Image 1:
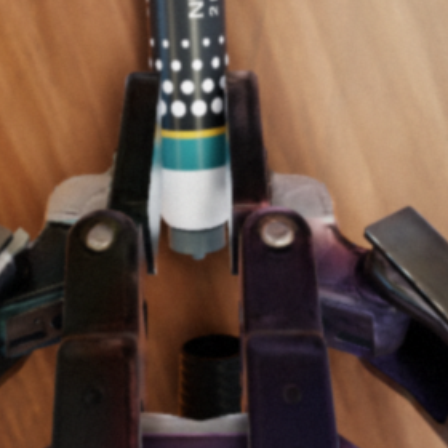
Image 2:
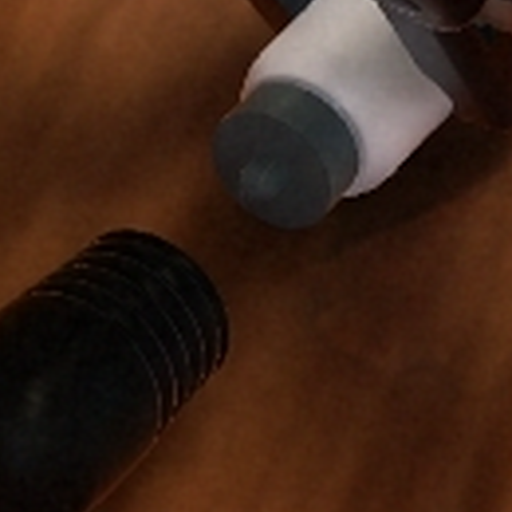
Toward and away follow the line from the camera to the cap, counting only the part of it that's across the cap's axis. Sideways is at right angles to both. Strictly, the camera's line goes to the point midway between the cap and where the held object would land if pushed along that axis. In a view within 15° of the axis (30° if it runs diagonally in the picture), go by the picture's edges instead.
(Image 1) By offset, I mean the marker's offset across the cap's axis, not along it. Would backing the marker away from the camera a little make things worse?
Yes
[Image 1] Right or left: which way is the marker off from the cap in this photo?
It's off to the left.
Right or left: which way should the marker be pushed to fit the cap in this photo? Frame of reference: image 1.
It should be pushed to the right.
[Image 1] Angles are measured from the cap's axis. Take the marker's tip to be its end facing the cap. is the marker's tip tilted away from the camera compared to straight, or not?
yes
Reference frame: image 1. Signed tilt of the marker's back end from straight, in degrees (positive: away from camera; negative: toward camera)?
-6°
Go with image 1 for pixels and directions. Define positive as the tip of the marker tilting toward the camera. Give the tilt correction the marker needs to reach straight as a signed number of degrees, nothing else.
6
